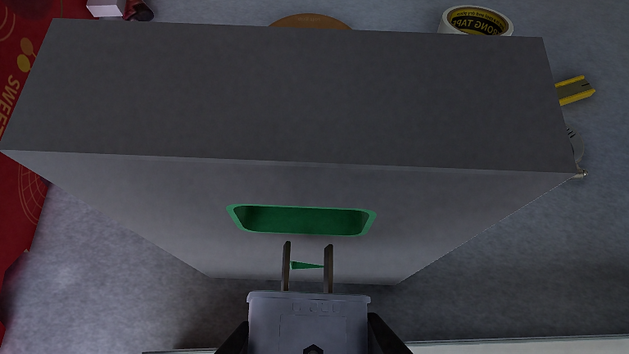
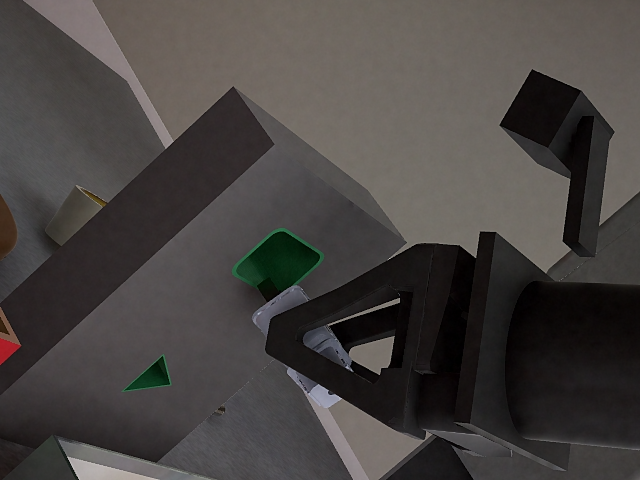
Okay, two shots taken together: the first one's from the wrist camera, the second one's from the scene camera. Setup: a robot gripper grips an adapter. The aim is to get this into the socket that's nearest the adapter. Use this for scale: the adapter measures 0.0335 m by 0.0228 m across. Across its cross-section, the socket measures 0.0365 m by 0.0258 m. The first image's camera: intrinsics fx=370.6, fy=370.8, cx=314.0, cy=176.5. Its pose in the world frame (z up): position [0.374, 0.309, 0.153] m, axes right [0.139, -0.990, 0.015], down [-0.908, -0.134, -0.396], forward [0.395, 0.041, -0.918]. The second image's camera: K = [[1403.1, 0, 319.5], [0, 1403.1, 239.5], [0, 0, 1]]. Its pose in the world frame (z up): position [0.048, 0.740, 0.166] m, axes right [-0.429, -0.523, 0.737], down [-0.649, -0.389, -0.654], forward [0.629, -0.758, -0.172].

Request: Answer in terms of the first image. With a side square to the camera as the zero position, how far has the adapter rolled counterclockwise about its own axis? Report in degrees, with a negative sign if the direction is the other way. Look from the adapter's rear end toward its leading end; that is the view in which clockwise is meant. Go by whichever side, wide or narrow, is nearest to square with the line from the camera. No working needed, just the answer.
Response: -11

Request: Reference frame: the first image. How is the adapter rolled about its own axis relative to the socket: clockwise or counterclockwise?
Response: clockwise

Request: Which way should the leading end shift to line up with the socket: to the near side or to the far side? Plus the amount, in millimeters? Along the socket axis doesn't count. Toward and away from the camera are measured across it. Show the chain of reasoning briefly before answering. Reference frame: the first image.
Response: The first image: leading end at (307, 244), socket at (301, 222)
The second image: leading end at (268, 288), socket at (278, 264)
Let g be the gap along the axis, d the offset away from the first image's camera, and s the offset to the right in the first image
s ≈ 2.1 mm
In the first image it looks 6.7 mm out along the axis: 0.96 g + 0.28 d = 6.7
In the second image it looks -8.8 mm across the axis (right is positive): -0.97 d + 0.23 s = -8.8
Solving: g = 4.2 mm, d = 9.6 mm
Final answer: 9.6 mm to the near side

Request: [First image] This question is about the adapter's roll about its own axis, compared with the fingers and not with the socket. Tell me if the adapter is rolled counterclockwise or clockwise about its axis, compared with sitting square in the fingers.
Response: clockwise

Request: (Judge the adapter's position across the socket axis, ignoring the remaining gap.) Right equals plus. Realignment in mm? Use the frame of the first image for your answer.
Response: -2.1 mm

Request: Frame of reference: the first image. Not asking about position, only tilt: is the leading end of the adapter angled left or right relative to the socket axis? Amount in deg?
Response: 1 deg left
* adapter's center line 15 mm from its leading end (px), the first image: (306, 295)
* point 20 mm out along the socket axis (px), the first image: (297, 294)
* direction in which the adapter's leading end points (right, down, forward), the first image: [0.02, -0.92, 0.40]
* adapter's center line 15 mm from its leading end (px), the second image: (286, 314)
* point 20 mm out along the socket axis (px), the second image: (302, 299)
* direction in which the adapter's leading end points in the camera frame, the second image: [-0.49, -0.69, 0.54]
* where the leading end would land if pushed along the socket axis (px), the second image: (264, 280)
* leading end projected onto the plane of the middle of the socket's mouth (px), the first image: (308, 231)

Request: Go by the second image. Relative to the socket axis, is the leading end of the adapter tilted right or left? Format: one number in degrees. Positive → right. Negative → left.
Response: 0

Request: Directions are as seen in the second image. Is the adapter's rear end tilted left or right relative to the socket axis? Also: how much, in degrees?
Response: 0 deg
